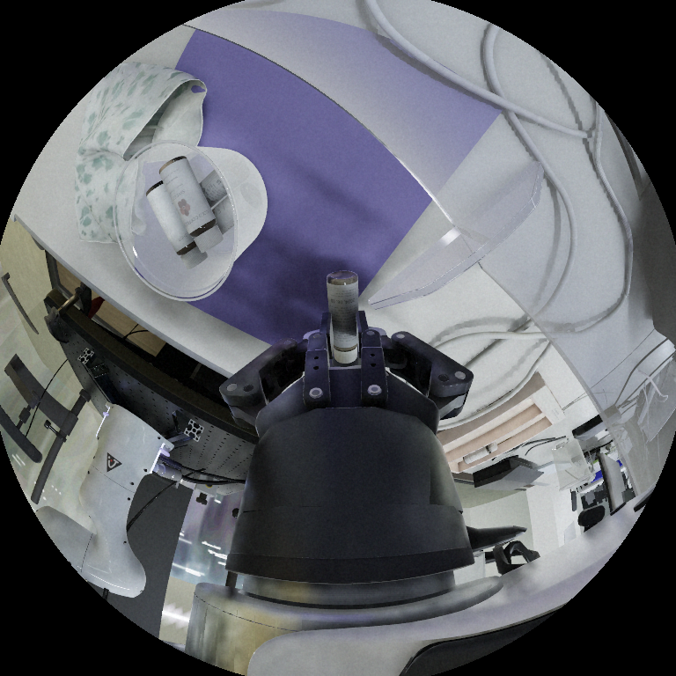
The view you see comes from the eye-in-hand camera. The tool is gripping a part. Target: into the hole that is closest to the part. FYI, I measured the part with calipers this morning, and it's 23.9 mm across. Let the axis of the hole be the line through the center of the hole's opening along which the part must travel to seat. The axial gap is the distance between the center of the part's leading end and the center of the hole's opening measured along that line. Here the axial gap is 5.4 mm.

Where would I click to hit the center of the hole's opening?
(345, 361)
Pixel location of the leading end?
(345, 356)
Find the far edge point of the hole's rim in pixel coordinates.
(345, 351)
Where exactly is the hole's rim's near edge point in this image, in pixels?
(345, 371)
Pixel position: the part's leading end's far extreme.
(345, 349)
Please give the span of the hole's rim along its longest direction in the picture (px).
27 px
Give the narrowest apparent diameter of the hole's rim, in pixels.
19 px
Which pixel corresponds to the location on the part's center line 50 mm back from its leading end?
(343, 307)
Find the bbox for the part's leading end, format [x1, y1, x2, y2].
[334, 349, 357, 363]
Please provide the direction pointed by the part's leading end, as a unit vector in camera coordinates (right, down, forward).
[0.05, 0.83, 0.56]
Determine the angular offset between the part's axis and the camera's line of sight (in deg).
51.5 degrees
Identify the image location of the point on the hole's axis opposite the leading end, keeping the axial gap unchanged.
(345, 357)
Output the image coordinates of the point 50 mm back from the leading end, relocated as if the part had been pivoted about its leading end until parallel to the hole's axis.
(344, 311)
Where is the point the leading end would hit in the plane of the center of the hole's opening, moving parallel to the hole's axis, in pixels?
(345, 360)
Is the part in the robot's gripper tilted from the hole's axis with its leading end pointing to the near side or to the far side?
near side
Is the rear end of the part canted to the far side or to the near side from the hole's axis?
far side
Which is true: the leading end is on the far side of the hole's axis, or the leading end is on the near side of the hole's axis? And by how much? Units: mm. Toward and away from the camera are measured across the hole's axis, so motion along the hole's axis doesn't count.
far side, 0.6 mm
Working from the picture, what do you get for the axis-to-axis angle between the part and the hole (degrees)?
6.9 degrees
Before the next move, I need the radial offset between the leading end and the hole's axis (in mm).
0.8 mm
